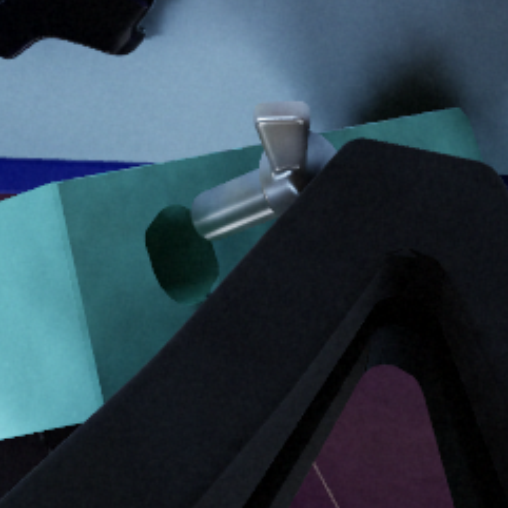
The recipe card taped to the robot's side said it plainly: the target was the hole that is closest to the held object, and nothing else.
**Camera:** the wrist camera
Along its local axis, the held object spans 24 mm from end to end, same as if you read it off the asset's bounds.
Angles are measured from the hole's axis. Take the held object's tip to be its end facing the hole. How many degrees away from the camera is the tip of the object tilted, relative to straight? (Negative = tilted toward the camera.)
3.8°
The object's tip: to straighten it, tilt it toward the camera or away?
Toward, by 3.8°.
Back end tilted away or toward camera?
toward
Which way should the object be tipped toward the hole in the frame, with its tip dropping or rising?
rising
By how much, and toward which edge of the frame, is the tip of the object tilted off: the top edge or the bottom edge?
3.4° toward the bottom edge
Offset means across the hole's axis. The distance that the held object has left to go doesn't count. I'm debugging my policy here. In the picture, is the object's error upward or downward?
Upward
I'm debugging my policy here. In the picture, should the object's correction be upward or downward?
Downward
